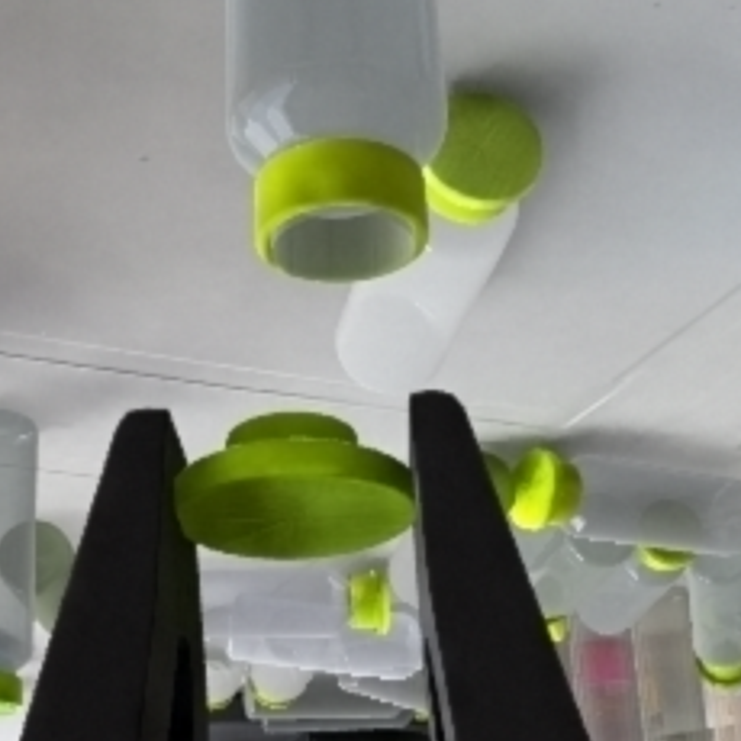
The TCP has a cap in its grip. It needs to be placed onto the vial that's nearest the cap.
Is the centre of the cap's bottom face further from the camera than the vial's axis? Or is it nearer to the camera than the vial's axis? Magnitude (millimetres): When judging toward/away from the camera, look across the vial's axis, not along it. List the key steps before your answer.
Leading end at (291, 437), vial at (343, 244)
Gap along the axis ≈ 18.6 mm
Pushed straight on, it lands at (283, 215)
Its miss has a component of 32.4 px nearer to the camera
Scale that way ≈ 6.22 px/mm
Offset = 32.4 / 6.22 = 5.2 mm
Answer: nearer, 5.2 mm

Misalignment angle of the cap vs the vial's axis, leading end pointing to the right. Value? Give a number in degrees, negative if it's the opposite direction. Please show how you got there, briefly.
Leading end at (291, 437)
10 mm back along its center line: (296, 567)
If it were straight, that would be at (297, 568)
The difference has a component of 0.2 px to the left
At about 14.33 px/mm, that's 0.2 / 14.33 = 0.0 mm
Its rear end leans asin(0.0 / 10) = 0° that way
Answer: 0

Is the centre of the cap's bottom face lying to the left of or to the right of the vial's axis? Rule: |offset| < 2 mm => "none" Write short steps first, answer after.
Leading end at (291, 437), vial at (343, 244)
Gap along the axis ≈ 18.6 mm
Pushed straight on, it lands at (283, 215)
Its miss has a component of 58.2 px to the left
Scale that way ≈ 12.55 px/mm
Offset = 58.2 / 12.55 = 4.6 mm
Answer: left
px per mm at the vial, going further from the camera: 6.0
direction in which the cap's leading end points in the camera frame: [-0.05, -0.85, 0.53]
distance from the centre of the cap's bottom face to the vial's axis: 7.0 mm
